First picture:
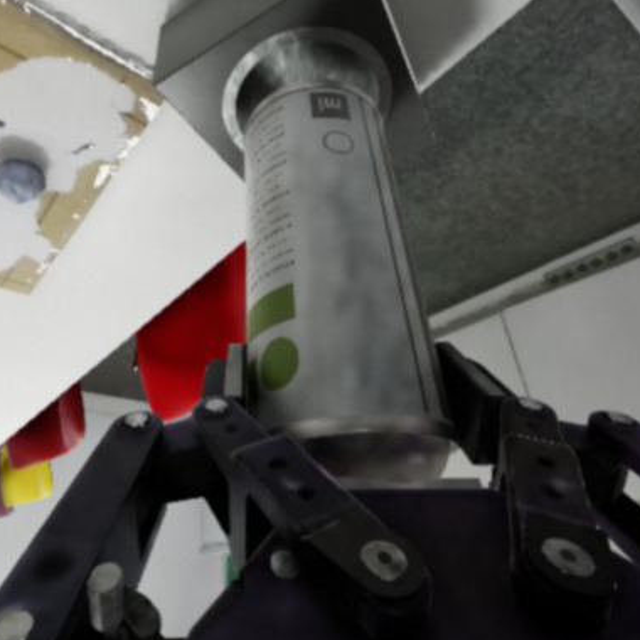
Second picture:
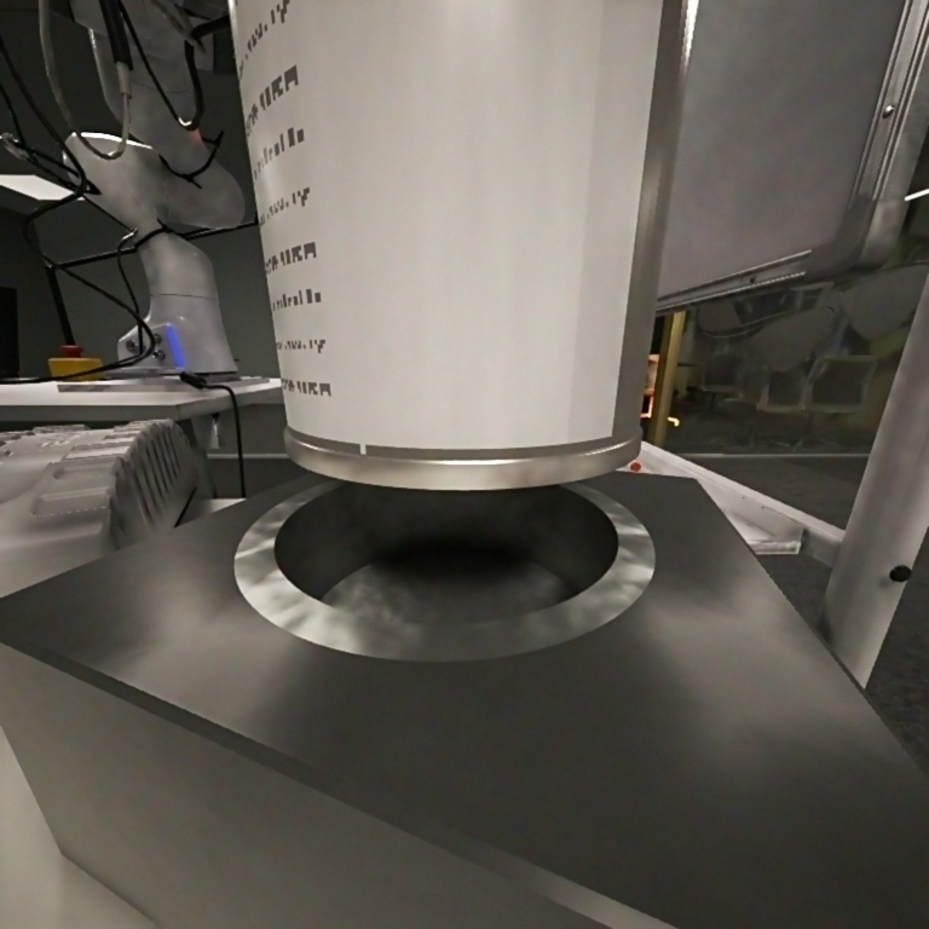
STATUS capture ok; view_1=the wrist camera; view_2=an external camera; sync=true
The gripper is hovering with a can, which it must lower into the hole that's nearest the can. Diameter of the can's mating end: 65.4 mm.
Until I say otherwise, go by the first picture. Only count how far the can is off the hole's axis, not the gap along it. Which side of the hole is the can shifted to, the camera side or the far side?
The far side, 3.3 mm.

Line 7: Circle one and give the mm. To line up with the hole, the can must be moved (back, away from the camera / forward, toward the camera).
Forward, toward the camera, 3.3 mm

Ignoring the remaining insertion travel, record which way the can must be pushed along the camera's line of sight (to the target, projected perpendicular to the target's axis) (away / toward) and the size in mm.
Toward, 3.3 mm

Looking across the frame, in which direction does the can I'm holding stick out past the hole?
To the right.
